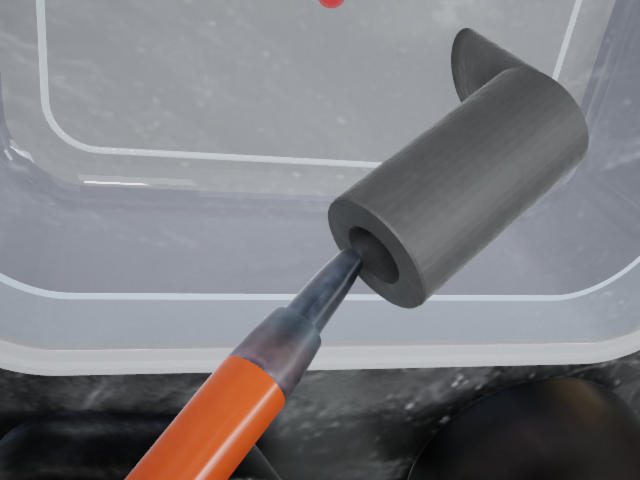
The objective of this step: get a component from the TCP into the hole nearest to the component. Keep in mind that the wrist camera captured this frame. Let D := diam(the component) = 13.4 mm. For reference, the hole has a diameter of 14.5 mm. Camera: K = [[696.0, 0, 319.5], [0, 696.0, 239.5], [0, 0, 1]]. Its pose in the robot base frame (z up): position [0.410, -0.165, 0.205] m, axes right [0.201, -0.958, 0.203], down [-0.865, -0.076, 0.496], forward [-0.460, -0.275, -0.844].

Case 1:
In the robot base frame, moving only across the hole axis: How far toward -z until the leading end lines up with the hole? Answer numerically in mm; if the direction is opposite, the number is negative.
-3
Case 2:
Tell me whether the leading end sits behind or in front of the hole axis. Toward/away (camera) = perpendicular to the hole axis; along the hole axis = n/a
Behind
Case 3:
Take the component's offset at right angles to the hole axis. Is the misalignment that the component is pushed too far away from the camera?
Yes
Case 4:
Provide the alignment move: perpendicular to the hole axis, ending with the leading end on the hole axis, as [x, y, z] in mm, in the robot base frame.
[0.2, -1.6, 3.0]
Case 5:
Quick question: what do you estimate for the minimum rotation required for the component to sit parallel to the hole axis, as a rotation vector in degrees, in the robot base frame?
[-14, -9, 0]
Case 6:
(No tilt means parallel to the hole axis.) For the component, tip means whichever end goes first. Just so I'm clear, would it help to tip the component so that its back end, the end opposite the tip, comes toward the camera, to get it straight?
No
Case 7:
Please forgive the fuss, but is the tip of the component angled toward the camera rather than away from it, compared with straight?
No
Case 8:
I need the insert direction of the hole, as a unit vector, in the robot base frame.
[0.48, -0.76, -0.44]
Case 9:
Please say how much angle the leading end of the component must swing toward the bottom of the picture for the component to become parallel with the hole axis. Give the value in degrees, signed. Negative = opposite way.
10
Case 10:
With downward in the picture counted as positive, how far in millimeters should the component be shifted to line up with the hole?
+3 mm
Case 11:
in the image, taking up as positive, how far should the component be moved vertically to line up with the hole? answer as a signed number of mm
-3 mm
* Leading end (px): (357, 251)
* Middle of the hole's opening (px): (373, 255)
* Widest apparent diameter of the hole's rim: 71 px
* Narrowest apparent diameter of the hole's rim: 28 px
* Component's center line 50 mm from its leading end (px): (205, 443)
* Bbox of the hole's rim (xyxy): [348, 226, 399, 283]
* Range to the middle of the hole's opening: 14.2 cm
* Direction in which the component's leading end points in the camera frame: [0.53, -0.63, 0.57]
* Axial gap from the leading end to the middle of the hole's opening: 1 mm
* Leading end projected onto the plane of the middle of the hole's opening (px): (361, 248)
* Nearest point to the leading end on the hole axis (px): (368, 259)
